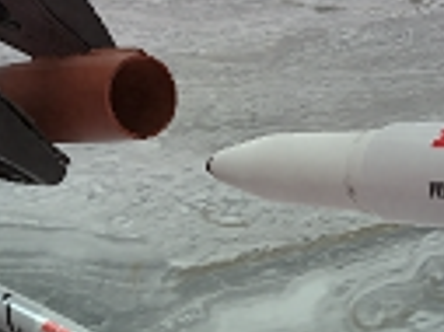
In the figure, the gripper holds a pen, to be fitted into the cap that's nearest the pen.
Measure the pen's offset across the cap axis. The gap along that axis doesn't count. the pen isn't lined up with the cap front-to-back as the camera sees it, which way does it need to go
forward, toward the camera
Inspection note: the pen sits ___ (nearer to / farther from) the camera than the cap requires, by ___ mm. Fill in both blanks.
Farther from, 5 mm
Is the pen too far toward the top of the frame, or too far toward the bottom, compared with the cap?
Too far toward the bottom
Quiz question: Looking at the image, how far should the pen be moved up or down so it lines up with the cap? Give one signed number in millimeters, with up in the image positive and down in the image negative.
+9 mm
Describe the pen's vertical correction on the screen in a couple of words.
Move it up
